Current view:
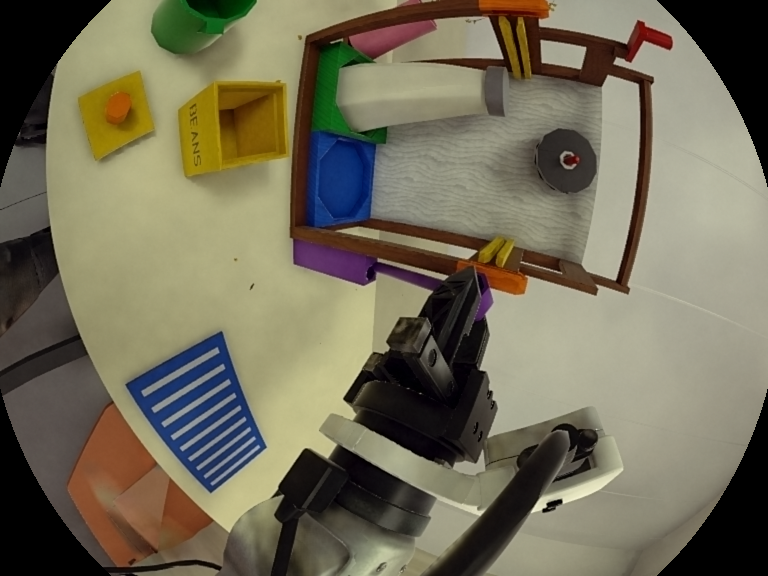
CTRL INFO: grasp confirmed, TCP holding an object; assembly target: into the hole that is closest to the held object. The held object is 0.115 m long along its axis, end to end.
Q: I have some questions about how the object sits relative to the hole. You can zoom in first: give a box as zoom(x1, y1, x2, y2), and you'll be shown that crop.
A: zoom(340, 220, 440, 320)
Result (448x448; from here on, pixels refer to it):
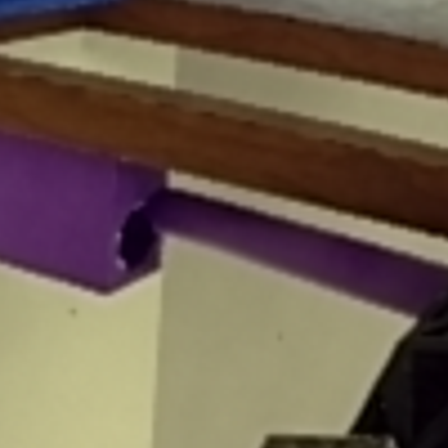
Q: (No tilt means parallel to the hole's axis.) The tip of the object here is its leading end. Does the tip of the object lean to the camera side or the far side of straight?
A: It leans to the far side, by 27°.
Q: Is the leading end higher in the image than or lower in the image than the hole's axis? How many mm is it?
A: 6.8 mm higher
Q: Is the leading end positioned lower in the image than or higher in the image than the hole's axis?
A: higher
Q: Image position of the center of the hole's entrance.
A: (138,237)
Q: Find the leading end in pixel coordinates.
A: (158,206)
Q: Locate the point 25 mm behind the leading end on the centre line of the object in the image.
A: (233,229)
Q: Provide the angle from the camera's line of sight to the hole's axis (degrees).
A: 60
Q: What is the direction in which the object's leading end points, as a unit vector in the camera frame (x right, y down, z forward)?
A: [-0.56, -0.23, 0.80]
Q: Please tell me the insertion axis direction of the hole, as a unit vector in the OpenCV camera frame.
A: [-0.86, -0.26, 0.45]
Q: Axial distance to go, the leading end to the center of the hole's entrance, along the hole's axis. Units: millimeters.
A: 3.5 mm
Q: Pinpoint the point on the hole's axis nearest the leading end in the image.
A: (153,241)
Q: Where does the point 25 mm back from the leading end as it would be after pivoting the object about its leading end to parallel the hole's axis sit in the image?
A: (272,236)
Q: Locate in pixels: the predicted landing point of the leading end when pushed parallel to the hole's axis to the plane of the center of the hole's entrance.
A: (144,202)
